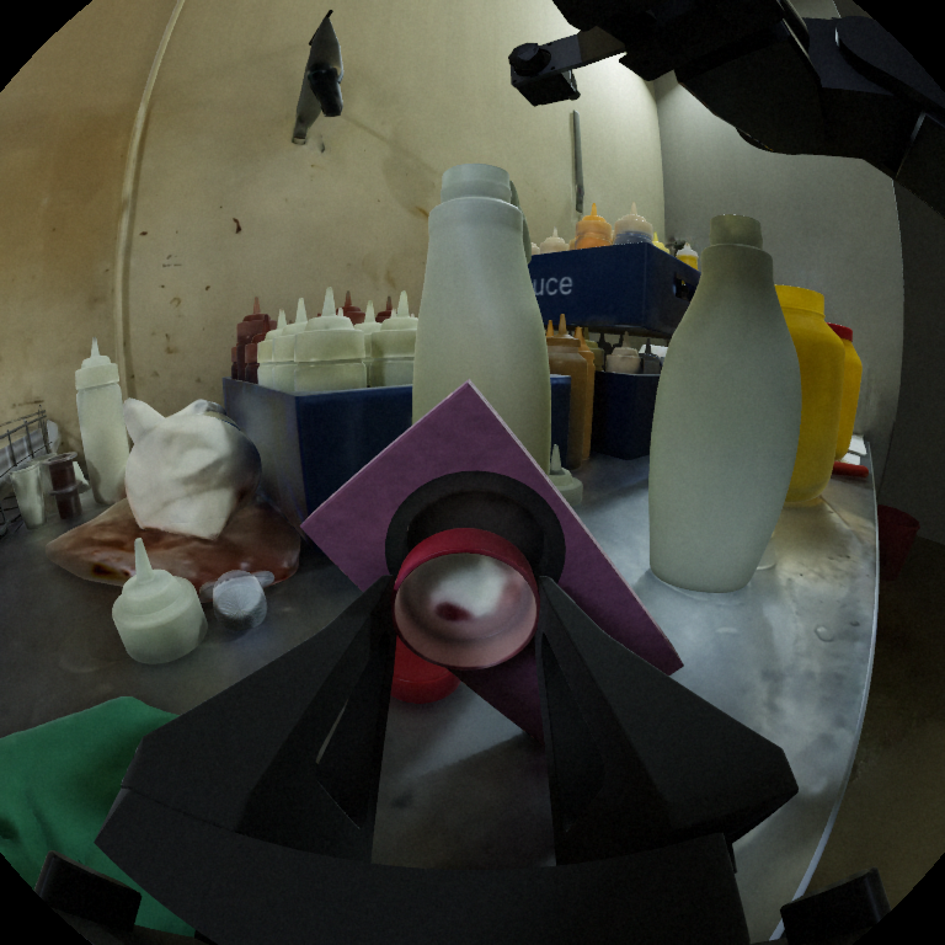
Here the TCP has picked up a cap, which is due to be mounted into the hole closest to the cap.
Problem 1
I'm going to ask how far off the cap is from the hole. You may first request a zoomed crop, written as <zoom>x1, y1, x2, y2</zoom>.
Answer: <zoom>280, 450, 580, 750</zoom>
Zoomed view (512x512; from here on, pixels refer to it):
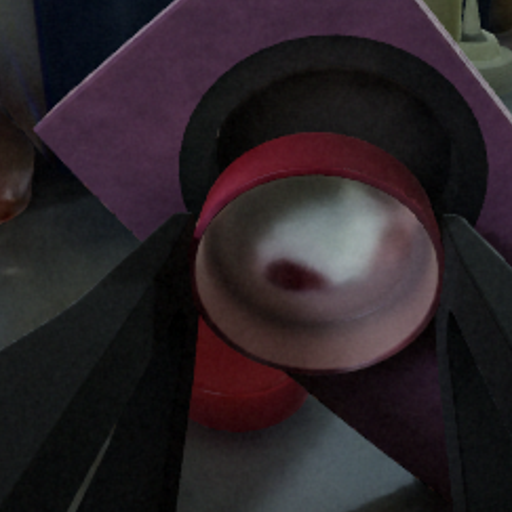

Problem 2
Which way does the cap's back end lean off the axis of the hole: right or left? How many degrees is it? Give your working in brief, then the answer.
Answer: Leading end at (317, 231)
10 mm back along its center line: (316, 266)
If it were straight, that would be at (315, 266)
The difference has a component of 1.4 px right
At about 6.64 px/mm, that's 1.4 / 6.64 = 0.2 mm
Its back end leans asin(0.2 / 10) = 1° that way, so its leading end points left
Answer: 1 deg right

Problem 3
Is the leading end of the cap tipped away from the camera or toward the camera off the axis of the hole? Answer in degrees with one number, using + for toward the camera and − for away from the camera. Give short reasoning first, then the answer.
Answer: Leading end at (317, 231)
10 mm back along its center line: (316, 266)
If it were straight, that would be at (315, 266)
The difference has a component of 0.8 px toward the camera
At about 5.28 px/mm, that's 0.8 / 5.28 = 0.2 mm
Its back end leans asin(0.2 / 10) = 1° that way, so its leading end points away from the camera
Answer: -1

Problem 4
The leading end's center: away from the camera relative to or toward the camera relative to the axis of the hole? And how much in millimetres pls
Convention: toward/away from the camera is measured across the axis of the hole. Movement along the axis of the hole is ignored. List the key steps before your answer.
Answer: Leading end at (317, 231), hole at (332, 183)
Gap along the axis ≈ 0.2 mm
Pushed straight in, it lands at (317, 231)
Its miss has a component of 47.9 px away from the camera
Scale that way ≈ 5.28 px/mm
Offset = 47.9 / 5.28 = 9.1 mm
Answer: 9.1 mm away

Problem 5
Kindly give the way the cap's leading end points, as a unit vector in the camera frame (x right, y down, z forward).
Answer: [0.00, -0.28, 0.96]

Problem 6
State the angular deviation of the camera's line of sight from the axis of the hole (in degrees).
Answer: 29

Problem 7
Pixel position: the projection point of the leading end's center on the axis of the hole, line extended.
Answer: (332, 184)

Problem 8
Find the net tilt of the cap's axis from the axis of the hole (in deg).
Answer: 1
